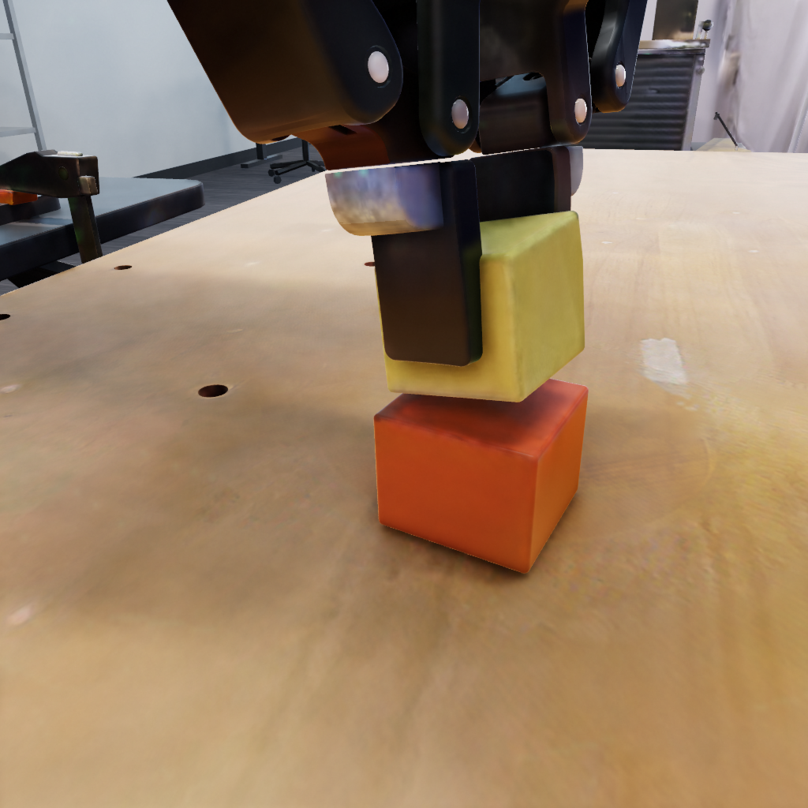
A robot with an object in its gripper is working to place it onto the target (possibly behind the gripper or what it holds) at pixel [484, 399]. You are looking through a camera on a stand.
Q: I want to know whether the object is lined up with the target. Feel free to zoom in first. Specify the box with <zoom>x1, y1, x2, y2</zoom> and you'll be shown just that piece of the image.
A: <zoom>290, 200, 660, 570</zoom>
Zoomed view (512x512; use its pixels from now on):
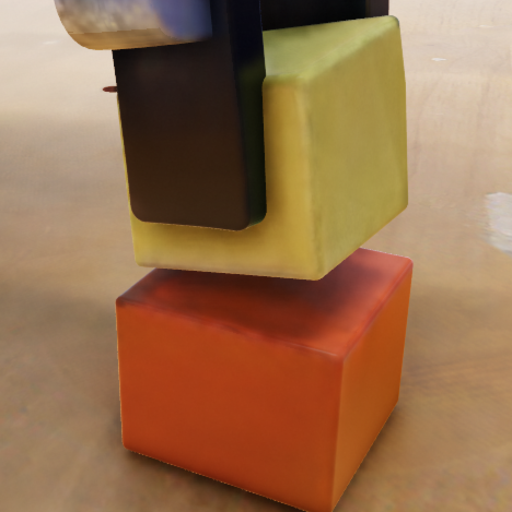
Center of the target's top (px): (269, 276)
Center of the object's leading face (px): (273, 238)
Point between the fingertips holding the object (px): (264, 196)
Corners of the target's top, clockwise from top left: (108, 299), (216, 215), (418, 255), (341, 358)
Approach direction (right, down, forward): [0.01, 0.89, 0.45]
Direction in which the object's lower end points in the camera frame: [0.21, 0.91, 0.35]
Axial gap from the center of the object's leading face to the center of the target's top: 6.4 mm
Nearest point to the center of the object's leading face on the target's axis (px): (271, 239)
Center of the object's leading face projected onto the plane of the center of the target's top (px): (271, 275)
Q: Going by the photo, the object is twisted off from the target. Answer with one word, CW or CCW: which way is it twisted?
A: CW
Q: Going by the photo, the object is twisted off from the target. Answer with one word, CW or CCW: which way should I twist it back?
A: CCW
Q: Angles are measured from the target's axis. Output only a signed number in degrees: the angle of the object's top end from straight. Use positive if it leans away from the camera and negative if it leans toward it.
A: 4
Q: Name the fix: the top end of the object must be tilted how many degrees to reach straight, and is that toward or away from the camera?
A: 4 degrees toward the camera
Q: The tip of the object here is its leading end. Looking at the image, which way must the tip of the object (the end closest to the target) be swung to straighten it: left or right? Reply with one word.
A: left
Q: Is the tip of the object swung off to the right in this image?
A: Yes.
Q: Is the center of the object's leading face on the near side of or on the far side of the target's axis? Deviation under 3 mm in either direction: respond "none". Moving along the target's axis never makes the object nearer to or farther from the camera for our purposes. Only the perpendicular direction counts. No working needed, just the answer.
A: none
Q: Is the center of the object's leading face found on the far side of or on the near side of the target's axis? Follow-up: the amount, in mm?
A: Far side, 0.4 mm
